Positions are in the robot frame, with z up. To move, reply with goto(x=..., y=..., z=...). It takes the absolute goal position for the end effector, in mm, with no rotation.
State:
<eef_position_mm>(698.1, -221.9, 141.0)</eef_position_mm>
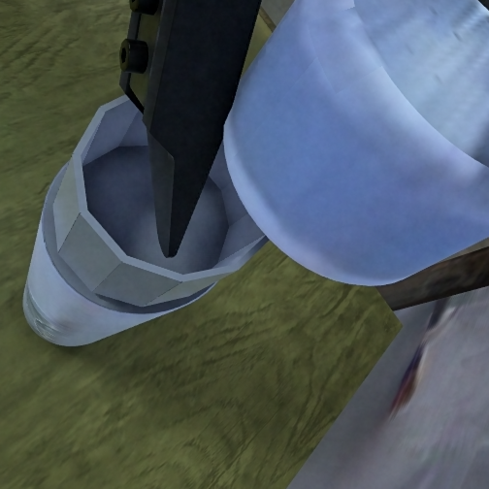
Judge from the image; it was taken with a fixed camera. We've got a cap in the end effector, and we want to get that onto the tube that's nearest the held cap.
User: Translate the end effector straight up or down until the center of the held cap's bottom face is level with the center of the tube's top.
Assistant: goto(x=698.1, y=-221.9, z=116.6)
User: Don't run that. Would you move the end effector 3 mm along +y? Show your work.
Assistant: Now at (698.1, -221.9, 141.0)
Move by (0.0, 3.0, 0.0)
x: 698.1 + 0.0 = 698.1
y: -221.9 + 3.0 = -218.9
z: 141.0 + 0.0 = 141.0
Answer: goto(x=698.1, y=-218.9, z=141.0)
